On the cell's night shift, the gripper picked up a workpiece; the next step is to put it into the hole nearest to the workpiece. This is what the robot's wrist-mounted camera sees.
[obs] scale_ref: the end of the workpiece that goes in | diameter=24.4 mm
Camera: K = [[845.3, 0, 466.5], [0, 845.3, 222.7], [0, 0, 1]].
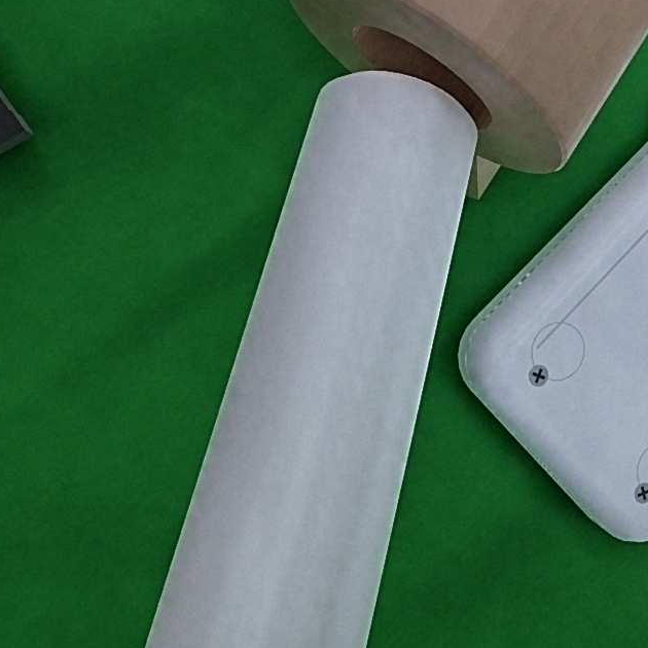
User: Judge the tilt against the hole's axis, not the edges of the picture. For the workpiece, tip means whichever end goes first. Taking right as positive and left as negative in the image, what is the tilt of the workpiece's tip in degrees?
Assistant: -17°
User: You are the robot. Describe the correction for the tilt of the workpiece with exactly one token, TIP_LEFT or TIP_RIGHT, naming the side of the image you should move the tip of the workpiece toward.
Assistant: TIP_RIGHT
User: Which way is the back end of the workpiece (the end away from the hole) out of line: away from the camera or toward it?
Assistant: Toward it
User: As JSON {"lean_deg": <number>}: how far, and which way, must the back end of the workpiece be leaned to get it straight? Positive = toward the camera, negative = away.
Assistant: {"lean_deg": -18}
